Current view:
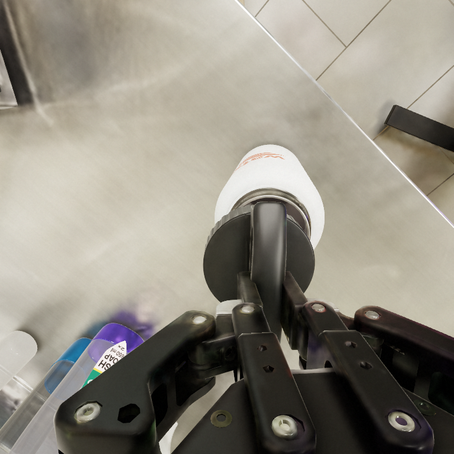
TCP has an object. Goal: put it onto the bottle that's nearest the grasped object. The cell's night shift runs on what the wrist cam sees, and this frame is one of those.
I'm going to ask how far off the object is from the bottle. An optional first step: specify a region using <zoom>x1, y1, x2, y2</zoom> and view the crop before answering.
<zoom>150, 170, 360, 380</zoom>
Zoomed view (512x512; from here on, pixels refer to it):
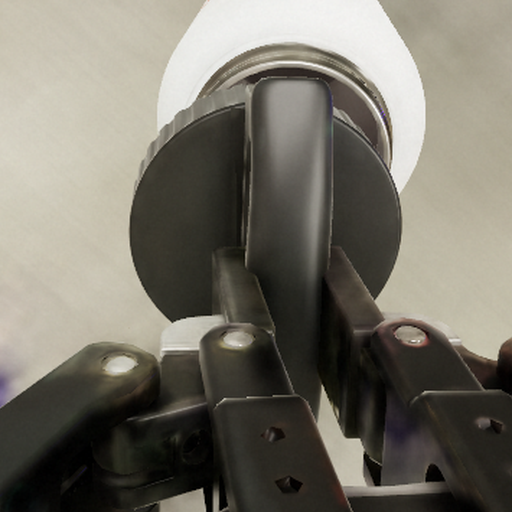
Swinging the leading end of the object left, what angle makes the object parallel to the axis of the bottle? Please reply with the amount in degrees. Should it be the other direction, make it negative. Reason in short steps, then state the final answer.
Leading end at (258, 206)
50 mm back along its center line: (279, 288)
If it were straight, that would be at (248, 298)
The difference has a component of 30.3 px right
At about 4.72 px/mm, that's 30.3 / 4.72 = 6.4 mm
Its back end leans asin(6.4 / 50) = 7° that way, so its leading end points left
Answer: -7
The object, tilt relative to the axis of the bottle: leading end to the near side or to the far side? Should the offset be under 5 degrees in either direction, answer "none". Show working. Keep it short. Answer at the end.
Leading end at (258, 206)
50 mm back along its center line: (279, 288)
If it were straight, that would be at (248, 298)
The difference has a component of 12.0 px to the near side
At about 4.15 px/mm, that's 12.0 / 4.15 = 2.9 mm
Its back end leans asin(2.9 / 50) = 3° that way, so its leading end points to the far side
Answer: none
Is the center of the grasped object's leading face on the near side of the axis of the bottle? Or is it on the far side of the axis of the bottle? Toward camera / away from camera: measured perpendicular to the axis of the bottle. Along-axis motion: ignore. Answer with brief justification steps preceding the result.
Leading end at (258, 206), bottle at (287, 159)
Gap along the axis ≈ 21.8 mm
Pushed straight on, it lands at (261, 176)
Its miss has a component of 19.2 px to the far side
Scale that way ≈ 3.16 px/mm
Offset = 19.2 / 3.16 = 6.1 mm
Answer: Far side
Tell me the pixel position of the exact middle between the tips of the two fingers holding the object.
(274, 288)
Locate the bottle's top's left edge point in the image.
(187, 153)
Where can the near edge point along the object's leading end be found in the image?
(264, 82)
